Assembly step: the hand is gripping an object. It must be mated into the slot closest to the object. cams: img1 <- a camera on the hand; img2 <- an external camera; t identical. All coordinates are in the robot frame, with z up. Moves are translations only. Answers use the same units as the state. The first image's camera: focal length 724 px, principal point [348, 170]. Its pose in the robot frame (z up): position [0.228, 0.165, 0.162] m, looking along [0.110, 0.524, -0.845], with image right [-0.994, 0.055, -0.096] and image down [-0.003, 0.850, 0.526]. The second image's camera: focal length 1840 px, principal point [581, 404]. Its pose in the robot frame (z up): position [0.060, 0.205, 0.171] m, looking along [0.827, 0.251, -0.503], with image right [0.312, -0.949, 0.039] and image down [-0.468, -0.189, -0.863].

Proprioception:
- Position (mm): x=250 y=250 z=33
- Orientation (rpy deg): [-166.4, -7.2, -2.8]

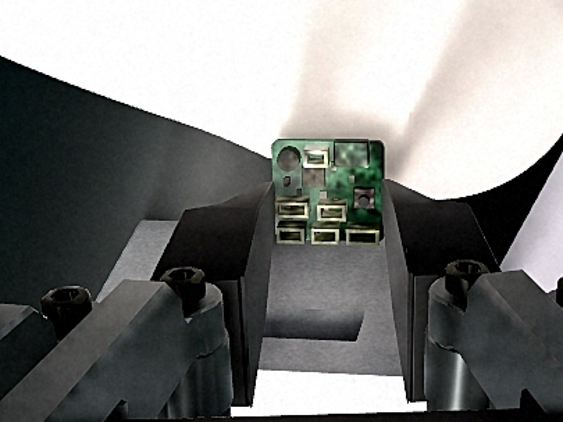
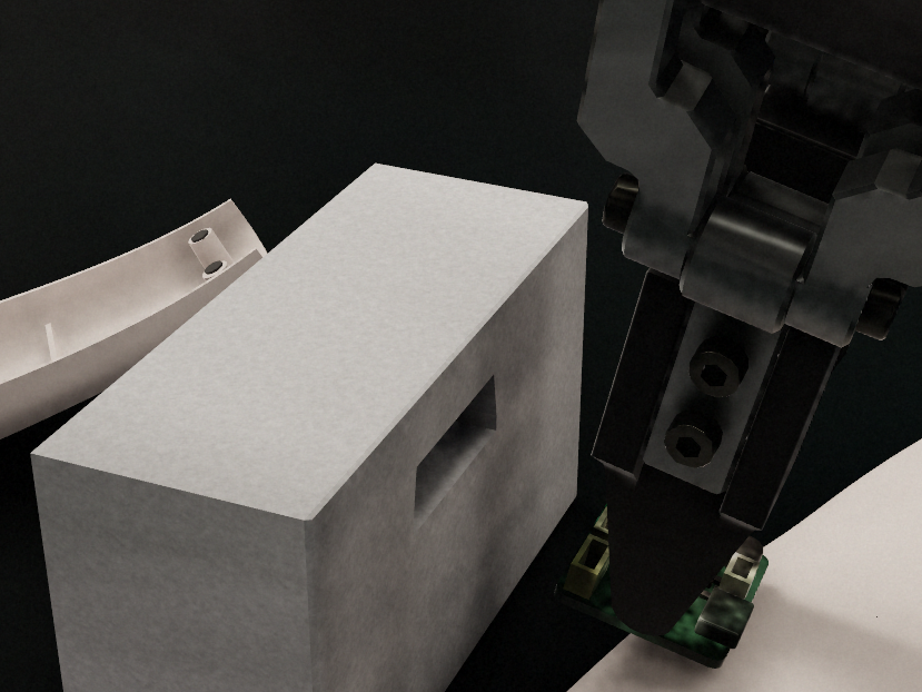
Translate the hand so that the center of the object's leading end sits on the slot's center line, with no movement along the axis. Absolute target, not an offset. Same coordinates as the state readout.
x=257 y=250 z=36
